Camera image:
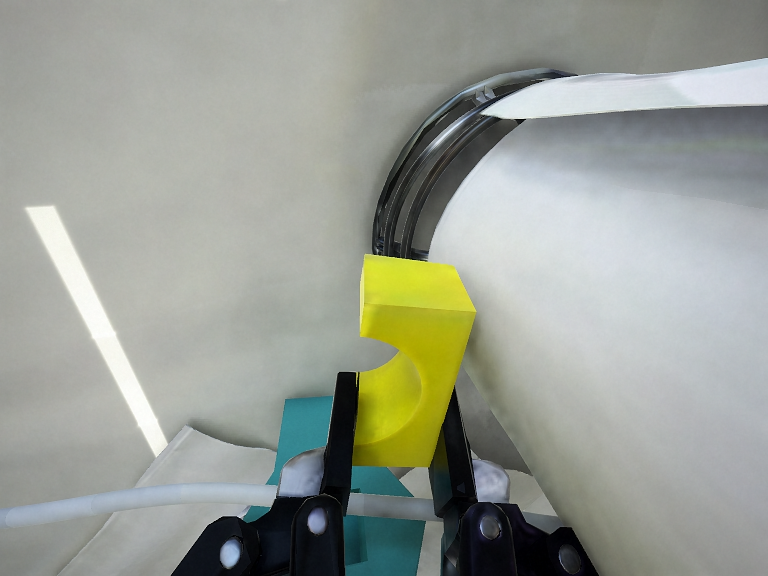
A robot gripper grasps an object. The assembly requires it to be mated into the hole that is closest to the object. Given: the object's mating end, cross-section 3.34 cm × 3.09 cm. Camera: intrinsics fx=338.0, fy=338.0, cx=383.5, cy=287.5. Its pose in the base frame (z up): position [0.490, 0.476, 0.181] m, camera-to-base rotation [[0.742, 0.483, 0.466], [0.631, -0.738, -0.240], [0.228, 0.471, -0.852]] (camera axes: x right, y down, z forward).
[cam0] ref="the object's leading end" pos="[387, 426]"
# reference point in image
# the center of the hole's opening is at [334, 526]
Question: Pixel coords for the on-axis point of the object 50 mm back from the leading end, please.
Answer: [411, 312]
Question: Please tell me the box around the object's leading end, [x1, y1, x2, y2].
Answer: [345, 391, 428, 469]
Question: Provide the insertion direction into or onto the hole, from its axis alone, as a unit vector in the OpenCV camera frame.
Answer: [-0.14, 0.88, 0.45]
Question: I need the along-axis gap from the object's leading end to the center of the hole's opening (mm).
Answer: 82.1 mm
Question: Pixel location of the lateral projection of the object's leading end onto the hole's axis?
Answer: [349, 407]
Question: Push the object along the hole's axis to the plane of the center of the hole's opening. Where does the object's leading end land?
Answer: [363, 545]
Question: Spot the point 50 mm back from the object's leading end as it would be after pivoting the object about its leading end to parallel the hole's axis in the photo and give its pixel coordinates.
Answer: [411, 312]
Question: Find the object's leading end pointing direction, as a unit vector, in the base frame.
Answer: [0.53, -0.85, 0.00]
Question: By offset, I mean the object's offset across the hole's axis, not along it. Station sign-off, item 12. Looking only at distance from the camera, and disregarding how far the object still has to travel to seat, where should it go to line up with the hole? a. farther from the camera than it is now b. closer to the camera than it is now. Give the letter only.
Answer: a
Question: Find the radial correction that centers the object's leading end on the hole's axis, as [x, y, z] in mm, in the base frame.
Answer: [-11.0, -6.9, -10.4]
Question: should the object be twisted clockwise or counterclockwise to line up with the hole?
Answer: counterclockwise
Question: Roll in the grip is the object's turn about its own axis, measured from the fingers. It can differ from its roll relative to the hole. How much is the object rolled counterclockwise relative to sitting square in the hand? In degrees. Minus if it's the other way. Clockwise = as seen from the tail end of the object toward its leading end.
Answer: 0
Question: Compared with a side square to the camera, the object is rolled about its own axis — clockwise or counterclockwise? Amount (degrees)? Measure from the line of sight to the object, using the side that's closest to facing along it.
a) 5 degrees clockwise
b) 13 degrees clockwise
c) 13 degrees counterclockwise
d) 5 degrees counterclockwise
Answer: c
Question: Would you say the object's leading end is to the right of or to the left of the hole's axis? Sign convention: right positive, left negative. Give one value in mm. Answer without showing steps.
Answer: 15.6
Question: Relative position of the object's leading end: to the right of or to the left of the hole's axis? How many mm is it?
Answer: right, 15.6 mm
